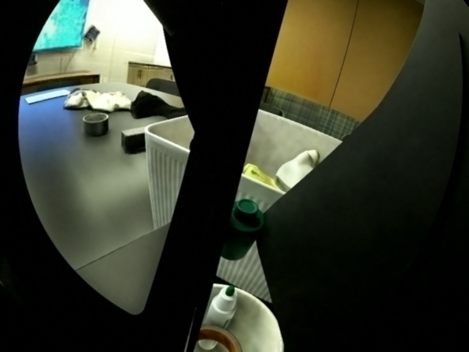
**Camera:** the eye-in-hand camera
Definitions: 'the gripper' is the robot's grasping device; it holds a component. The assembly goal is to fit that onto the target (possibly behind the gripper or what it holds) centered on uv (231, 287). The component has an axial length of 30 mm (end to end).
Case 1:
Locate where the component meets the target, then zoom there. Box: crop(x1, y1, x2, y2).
crop(130, 180, 270, 320)
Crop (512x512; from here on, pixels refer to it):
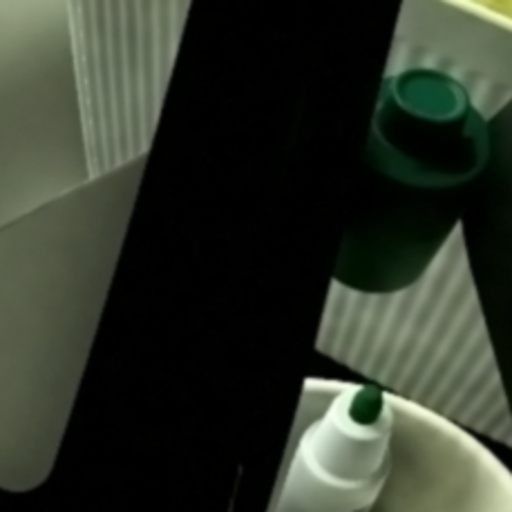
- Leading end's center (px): (370, 245)
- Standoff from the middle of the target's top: 30 mm
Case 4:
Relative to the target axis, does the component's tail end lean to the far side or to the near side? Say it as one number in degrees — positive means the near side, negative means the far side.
3
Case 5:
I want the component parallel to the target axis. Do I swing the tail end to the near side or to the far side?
Far side
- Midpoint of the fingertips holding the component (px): (399, 145)
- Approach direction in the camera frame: [-0.23, 0.84, 0.48]
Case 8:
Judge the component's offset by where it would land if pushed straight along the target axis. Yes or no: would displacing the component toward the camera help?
Yes
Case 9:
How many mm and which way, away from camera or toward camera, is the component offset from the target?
4 mm away from the camera.
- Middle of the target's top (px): (372, 392)
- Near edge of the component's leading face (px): (349, 290)
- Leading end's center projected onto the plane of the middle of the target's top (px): (330, 351)
